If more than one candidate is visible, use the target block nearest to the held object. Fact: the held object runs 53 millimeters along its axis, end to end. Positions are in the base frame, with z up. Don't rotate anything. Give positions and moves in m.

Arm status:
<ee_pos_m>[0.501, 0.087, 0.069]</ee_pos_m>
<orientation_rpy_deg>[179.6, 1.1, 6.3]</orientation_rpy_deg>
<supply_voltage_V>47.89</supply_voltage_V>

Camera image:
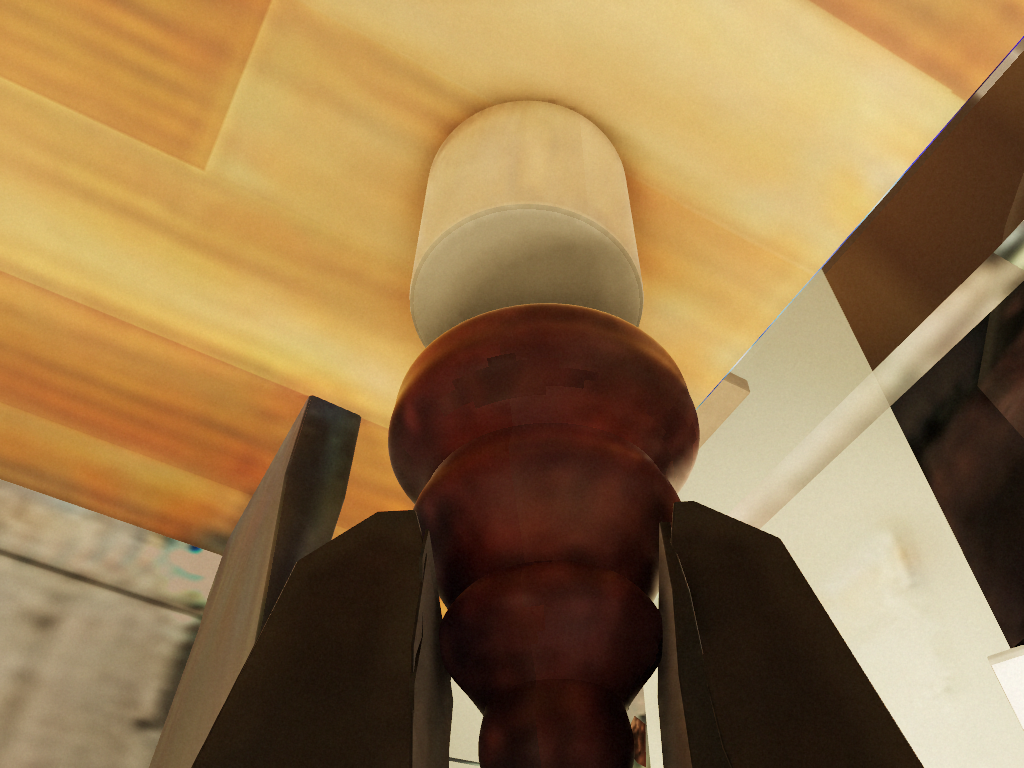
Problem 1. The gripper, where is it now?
[0.501, 0.087, 0.069]
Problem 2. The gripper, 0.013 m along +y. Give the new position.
[0.501, 0.100, 0.069]
